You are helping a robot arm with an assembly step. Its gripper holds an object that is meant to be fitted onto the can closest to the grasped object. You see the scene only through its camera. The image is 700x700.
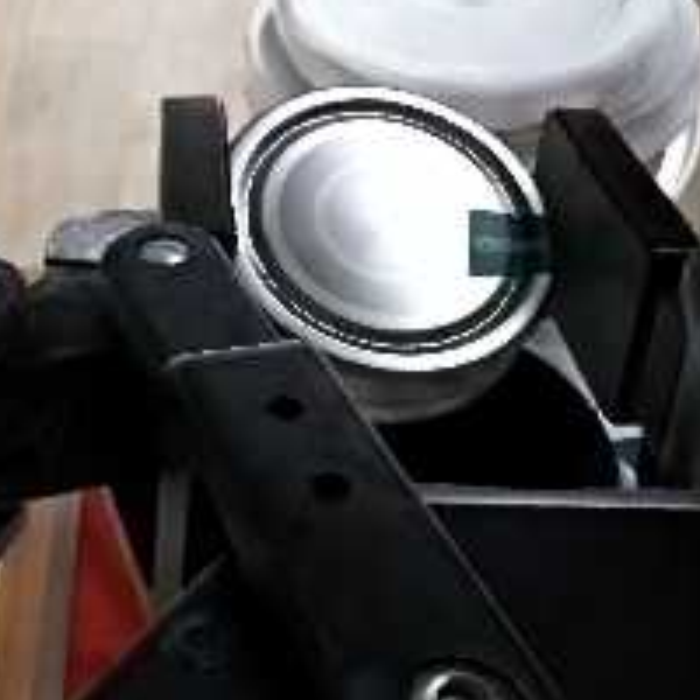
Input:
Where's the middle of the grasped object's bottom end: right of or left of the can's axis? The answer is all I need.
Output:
Left

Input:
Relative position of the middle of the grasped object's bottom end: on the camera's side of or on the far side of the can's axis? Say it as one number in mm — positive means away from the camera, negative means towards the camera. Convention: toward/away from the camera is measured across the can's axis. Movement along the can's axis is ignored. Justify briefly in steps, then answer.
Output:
Leading end at (363, 274), can at (461, 464)
Gap along the axis ≈ 6.1 mm
Pushed straight on, it lands at (358, 300)
Its miss has a component of 131.6 px away from the camera
Scale that way ≈ 6.86 px/mm
Offset = 131.6 / 6.86 = 19.2 mm
So: 19.2

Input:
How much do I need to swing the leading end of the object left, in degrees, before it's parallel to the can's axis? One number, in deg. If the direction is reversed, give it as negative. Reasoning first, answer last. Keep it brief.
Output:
Leading end at (363, 274)
10 mm back along its center line: (380, 232)
If it were straight, that would be at (370, 229)
The difference has a component of 10.1 px right
At about 8.21 px/mm, that's 10.1 / 8.21 = 1.2 mm
Its rear end leans asin(1.2 / 10) = 7° that way, so its leading end points left
So: -7

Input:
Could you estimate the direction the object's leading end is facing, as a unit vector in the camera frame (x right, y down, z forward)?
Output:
[-0.10, 0.60, 0.80]
